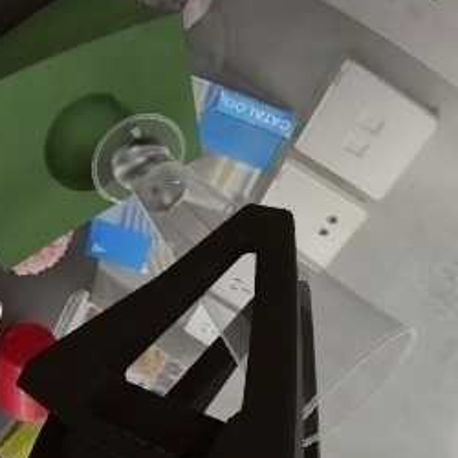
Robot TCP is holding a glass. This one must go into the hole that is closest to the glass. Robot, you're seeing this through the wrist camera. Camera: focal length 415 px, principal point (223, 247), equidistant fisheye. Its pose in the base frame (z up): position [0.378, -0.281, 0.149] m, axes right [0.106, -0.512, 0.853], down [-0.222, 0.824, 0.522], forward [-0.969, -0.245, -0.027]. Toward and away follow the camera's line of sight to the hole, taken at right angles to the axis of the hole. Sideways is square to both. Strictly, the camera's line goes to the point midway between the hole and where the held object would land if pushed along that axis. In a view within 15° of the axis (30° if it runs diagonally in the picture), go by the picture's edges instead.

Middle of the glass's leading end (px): (139, 160)
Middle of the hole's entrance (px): (93, 143)
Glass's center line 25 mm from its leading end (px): (162, 185)
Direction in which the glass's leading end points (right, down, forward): [-0.54, -0.58, 0.61]
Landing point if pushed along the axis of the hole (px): (121, 148)

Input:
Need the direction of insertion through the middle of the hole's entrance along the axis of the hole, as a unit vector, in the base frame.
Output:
[-0.51, -0.21, -0.83]

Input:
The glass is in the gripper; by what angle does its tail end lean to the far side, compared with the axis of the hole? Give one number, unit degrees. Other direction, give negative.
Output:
-4

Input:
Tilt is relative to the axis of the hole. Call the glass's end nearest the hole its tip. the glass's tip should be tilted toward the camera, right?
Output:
yes

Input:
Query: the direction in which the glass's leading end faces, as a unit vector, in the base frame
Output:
[-0.52, -0.35, -0.78]

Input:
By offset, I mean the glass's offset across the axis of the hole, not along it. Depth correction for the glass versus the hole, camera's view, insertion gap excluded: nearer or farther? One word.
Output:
nearer

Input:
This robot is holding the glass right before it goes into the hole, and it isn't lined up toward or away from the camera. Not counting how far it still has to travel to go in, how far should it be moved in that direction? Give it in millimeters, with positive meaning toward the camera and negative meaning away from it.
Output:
+15.1 mm
